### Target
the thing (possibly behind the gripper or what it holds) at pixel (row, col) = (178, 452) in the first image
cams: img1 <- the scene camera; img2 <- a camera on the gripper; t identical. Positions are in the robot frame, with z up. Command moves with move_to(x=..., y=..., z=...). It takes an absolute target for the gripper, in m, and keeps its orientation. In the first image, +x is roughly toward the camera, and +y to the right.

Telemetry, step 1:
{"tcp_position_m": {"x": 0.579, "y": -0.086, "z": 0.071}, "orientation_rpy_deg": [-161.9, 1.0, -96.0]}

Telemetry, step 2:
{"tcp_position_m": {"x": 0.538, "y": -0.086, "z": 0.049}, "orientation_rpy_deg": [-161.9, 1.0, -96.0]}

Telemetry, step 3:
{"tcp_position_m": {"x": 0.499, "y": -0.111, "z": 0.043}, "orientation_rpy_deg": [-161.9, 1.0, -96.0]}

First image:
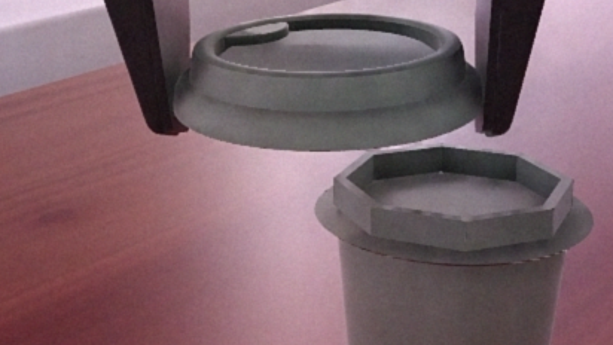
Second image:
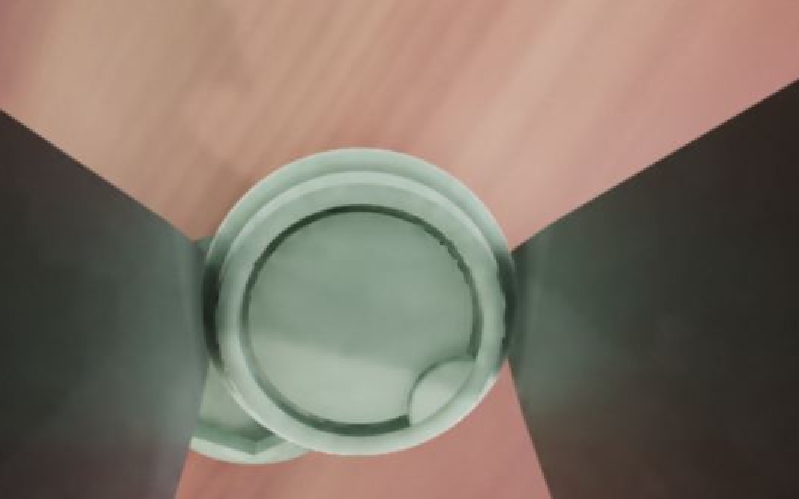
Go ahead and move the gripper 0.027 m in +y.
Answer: move_to(x=0.499, y=-0.084, z=0.043)
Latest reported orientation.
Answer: [-161.9, 1.0, -96.0]
